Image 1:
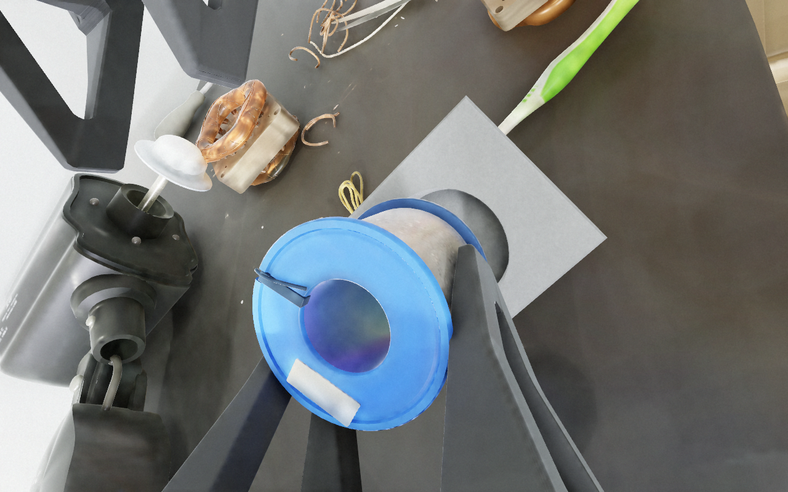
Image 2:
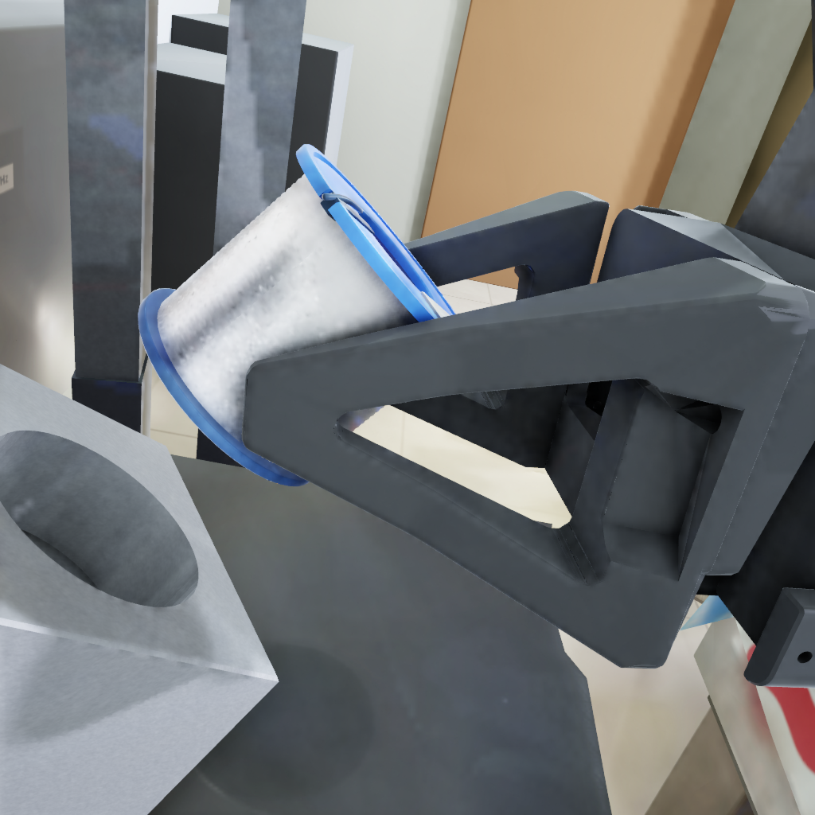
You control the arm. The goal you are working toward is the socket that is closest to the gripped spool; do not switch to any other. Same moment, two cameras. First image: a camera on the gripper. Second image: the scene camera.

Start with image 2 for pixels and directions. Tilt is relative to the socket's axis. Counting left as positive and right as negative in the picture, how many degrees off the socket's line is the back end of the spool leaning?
-6.1°
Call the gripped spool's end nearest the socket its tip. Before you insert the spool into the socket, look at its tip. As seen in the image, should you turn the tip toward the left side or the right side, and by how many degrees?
The right side, 6.1 degrees
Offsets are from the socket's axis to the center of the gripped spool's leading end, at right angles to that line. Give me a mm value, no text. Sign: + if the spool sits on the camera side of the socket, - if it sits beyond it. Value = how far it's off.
3.0
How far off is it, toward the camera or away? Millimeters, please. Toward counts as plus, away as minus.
+3.0 mm
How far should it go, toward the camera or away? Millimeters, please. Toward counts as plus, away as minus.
-3.0 mm
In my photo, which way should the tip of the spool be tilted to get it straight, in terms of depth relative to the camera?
Toward the camera
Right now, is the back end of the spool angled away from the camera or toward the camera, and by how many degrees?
Toward the camera, 9.7 degrees
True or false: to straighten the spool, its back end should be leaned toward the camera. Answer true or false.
false
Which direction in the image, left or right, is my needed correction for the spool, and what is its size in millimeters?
Left, 1.9 mm
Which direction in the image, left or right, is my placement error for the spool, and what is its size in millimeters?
Right, 1.9 mm
